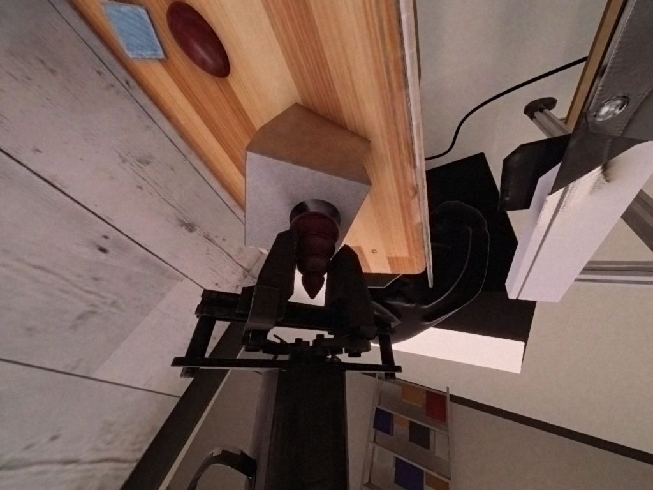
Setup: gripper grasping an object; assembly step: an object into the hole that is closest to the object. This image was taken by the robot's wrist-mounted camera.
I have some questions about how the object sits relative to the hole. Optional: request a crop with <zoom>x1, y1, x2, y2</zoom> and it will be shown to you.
<zoom>250, 180, 400, 330</zoom>
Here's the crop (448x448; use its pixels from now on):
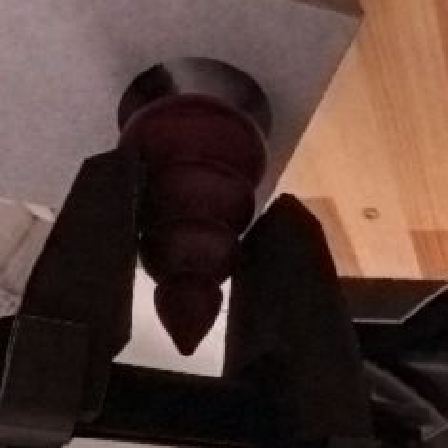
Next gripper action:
Tilt the object's rear end 9 degrees to the near side, pivoting on its leading end. Then guide it straight in.
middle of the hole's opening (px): [195, 123]
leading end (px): [193, 135]
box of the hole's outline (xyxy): [118, 57, 272, 178]
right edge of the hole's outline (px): [271, 125]
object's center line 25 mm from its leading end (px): [190, 226]
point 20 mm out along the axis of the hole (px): [194, 182]
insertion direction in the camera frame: [-0.03, -0.72, 0.69]
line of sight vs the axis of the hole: 39 degrees
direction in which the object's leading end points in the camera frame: [-0.01, -0.82, 0.57]
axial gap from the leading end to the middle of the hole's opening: 4.6 mm
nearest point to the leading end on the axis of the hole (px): [195, 136]
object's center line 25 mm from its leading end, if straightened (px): [191, 215]
